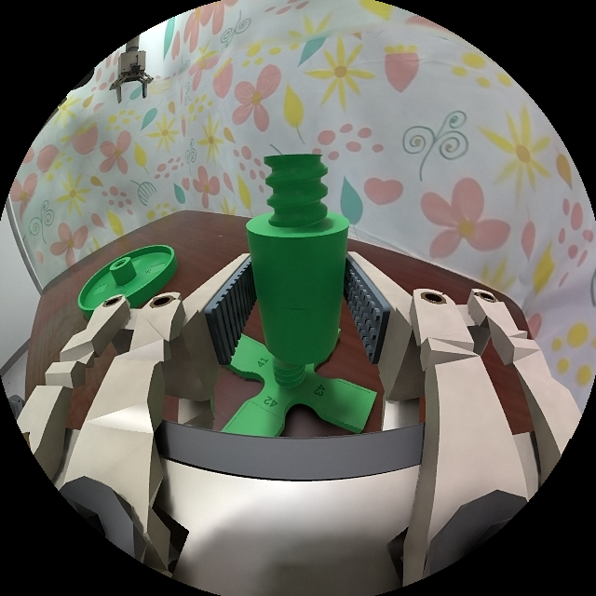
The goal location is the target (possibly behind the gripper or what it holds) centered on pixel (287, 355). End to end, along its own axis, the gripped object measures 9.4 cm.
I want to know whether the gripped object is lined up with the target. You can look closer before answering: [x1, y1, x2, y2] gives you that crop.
[170, 180, 390, 400]
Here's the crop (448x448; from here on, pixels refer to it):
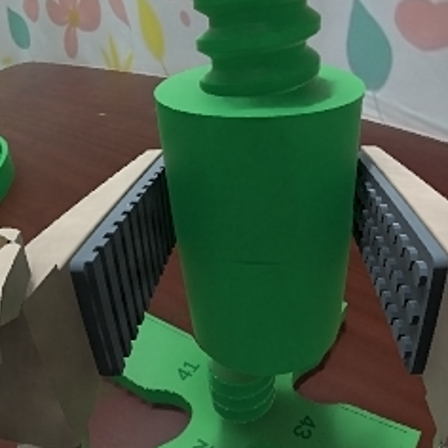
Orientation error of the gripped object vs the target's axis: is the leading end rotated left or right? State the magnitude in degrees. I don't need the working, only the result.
Right, 1°
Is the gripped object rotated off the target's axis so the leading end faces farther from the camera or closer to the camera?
Closer
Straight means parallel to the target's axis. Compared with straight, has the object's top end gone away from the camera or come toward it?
Away
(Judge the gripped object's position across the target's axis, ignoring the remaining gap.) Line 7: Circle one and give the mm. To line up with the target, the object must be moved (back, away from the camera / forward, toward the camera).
Back, away from the camera, 2.7 mm
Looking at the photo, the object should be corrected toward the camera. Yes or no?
No
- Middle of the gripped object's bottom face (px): [266, 316]
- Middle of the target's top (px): [238, 357]
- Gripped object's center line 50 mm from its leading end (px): [261, 156]
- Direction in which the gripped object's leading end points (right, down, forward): [0.03, 0.80, 0.60]
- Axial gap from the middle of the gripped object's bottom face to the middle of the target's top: 22.9 mm
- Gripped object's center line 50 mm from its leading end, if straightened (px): [265, 159]
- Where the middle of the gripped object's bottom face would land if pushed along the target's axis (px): [266, 362]
